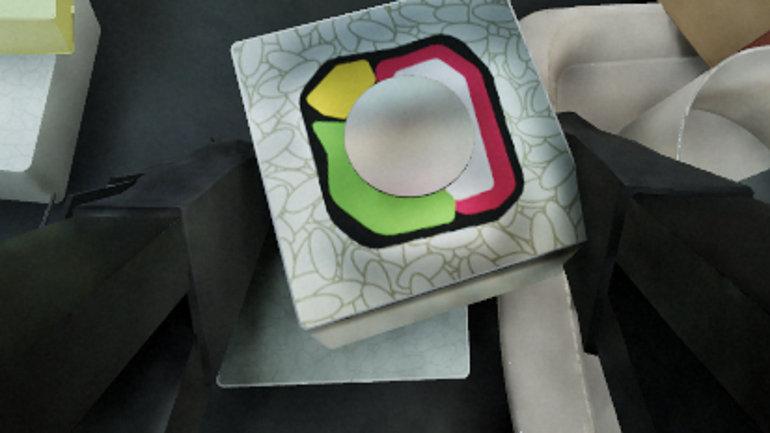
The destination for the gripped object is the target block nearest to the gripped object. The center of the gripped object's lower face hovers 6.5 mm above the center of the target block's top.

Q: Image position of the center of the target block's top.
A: (351, 258)

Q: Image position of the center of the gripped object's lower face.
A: (411, 192)

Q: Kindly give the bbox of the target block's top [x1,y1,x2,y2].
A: [214, 139, 473, 389]

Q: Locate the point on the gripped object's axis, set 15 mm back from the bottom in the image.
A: (410, 159)

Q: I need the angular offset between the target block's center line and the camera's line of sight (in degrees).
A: 12

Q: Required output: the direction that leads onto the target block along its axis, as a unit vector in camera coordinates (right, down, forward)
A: [-0.27, 0.28, 0.92]

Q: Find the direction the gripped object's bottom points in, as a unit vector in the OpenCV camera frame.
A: [-0.04, 0.34, 0.94]

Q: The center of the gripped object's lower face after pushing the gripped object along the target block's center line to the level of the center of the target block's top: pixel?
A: (403, 202)

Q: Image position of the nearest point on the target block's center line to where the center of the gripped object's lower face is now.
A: (357, 251)

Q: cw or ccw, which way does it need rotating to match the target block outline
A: cw

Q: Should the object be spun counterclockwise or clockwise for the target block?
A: Clockwise

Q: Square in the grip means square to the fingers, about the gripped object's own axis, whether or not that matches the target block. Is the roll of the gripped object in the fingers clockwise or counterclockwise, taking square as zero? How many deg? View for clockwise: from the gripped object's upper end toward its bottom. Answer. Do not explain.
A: 16° counterclockwise

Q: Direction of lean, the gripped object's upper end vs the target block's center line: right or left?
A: Left

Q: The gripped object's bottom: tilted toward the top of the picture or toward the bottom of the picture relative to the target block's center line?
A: Down

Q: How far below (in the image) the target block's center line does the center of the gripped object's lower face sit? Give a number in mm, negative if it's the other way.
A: -10
